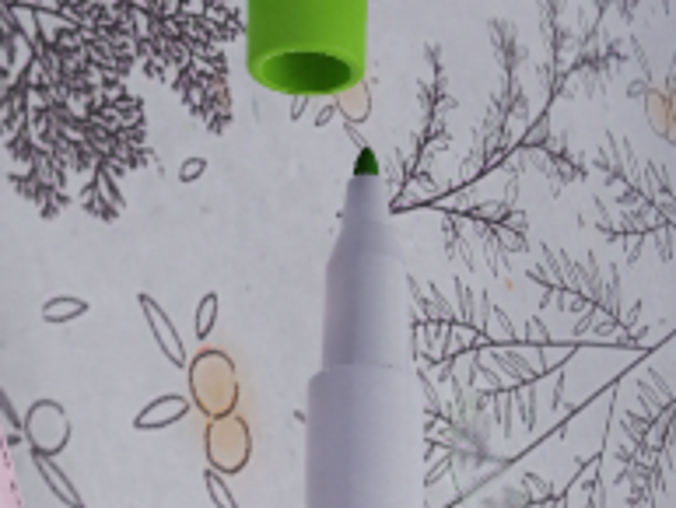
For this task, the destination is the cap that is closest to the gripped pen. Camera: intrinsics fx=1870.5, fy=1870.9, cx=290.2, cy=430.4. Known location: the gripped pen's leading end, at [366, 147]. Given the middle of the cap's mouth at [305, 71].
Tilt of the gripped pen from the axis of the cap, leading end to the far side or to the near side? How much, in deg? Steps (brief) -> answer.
If it were straight, the gripped pen would be seen about 68° from end-on
It's seen about 61° from end-on
Its back end leans 68 - 61 = 7° to the near side, so its leading end points to the far side
So: far side, 7°
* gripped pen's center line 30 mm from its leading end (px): [364, 454]
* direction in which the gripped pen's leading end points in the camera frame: [0.02, -0.93, 0.35]
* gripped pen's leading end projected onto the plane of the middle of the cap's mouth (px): [367, 73]
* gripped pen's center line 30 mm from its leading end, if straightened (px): [361, 466]
